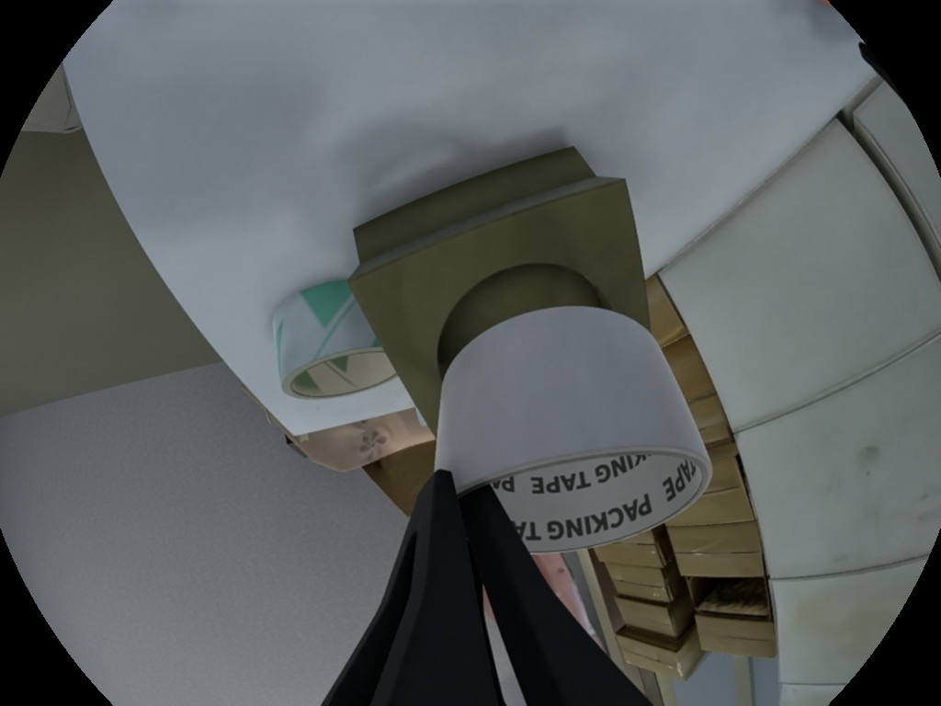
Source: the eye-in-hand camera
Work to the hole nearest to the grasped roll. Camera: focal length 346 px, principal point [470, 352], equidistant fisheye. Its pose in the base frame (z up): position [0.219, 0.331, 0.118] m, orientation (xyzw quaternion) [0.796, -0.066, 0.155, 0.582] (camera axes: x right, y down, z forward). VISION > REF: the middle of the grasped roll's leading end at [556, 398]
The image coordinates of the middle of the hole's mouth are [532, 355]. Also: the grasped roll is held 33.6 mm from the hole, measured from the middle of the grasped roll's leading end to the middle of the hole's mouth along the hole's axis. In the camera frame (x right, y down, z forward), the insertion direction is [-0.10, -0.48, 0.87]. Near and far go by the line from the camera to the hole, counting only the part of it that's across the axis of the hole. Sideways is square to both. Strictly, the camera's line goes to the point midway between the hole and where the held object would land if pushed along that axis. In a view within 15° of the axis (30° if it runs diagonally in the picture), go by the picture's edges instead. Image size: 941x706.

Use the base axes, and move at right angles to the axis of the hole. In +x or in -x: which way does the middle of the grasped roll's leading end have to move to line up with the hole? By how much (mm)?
0 mm

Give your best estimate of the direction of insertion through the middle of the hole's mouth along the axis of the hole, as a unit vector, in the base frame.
[0.19, -0.68, -0.71]

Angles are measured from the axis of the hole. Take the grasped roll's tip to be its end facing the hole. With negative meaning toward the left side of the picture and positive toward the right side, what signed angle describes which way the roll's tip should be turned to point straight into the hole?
-13°

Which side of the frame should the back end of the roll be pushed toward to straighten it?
Right

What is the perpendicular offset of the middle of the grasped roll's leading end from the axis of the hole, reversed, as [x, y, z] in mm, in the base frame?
[-0.5, -0.5, 0.4]

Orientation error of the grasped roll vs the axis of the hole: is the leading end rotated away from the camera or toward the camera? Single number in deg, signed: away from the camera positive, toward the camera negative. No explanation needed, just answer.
-10

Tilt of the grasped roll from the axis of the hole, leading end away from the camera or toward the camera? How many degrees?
Toward, 10°

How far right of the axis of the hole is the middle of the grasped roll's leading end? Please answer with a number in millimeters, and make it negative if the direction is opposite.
1
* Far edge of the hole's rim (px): [563, 416]
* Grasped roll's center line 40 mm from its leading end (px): [572, 501]
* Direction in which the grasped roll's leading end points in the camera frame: [0.02, -0.69, 0.73]
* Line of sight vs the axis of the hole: 33°
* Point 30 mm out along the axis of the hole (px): [552, 394]
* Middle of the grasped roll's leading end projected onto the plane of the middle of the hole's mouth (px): [533, 354]
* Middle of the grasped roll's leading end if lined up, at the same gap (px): [554, 400]
